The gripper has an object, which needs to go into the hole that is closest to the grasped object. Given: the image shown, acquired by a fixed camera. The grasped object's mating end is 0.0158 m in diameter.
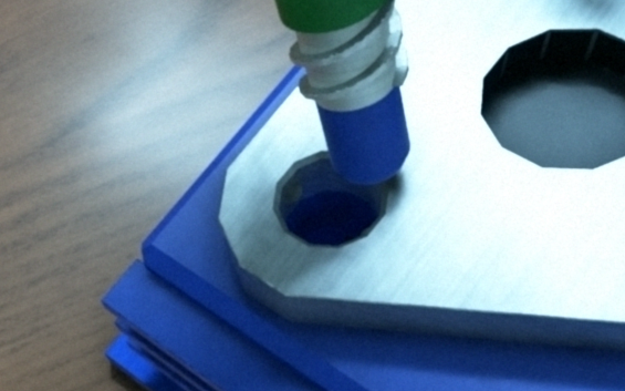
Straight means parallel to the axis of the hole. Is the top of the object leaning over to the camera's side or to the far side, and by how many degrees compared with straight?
To the far side, 17.1 degrees.
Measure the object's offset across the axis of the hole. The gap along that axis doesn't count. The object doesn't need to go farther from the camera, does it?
No, it doesn't.
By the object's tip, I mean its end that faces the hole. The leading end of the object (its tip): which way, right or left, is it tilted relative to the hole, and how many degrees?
Right, 10.6°
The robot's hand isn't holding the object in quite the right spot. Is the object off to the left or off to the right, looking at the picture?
It's off to the right.
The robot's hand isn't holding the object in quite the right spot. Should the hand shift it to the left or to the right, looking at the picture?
It should shift it to the left.
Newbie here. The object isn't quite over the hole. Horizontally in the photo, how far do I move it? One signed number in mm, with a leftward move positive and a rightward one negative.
+8.5 mm
